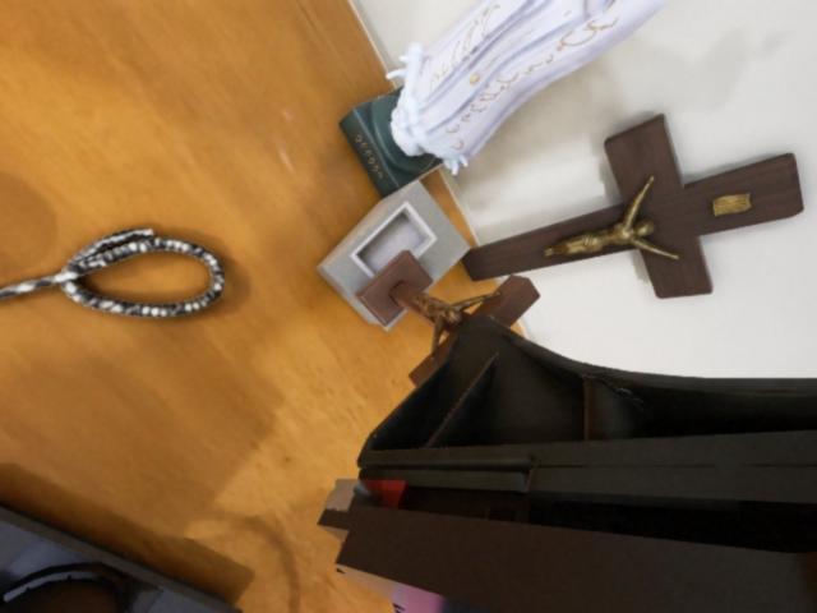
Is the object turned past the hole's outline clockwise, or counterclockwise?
clockwise
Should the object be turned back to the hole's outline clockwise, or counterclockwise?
counterclockwise
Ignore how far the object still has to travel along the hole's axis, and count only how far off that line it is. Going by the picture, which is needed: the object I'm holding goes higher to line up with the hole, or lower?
higher
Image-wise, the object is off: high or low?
Low
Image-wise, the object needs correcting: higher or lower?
Higher
